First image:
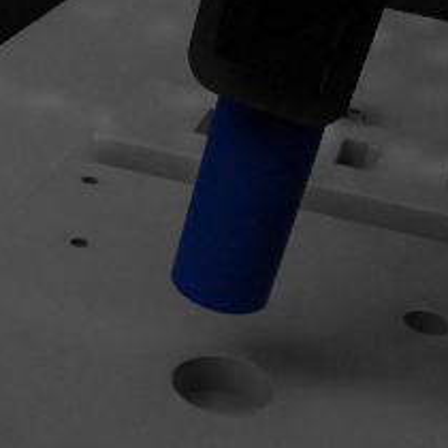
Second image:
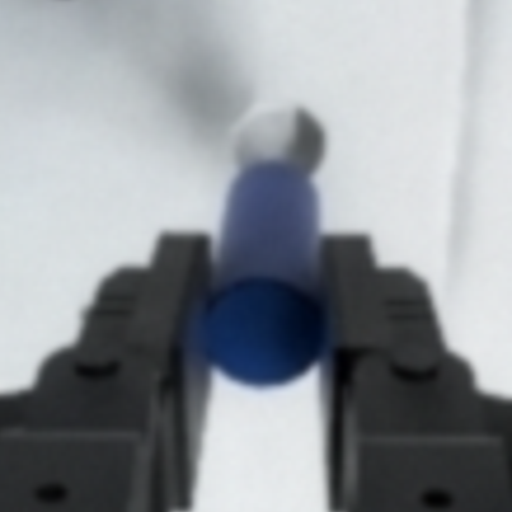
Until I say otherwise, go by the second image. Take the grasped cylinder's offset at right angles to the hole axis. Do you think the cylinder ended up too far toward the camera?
No
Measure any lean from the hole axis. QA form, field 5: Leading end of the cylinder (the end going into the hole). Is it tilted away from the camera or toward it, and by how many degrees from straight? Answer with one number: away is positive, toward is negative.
7.0°
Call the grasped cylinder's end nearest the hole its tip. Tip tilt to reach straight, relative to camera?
7.0° toward the camera.
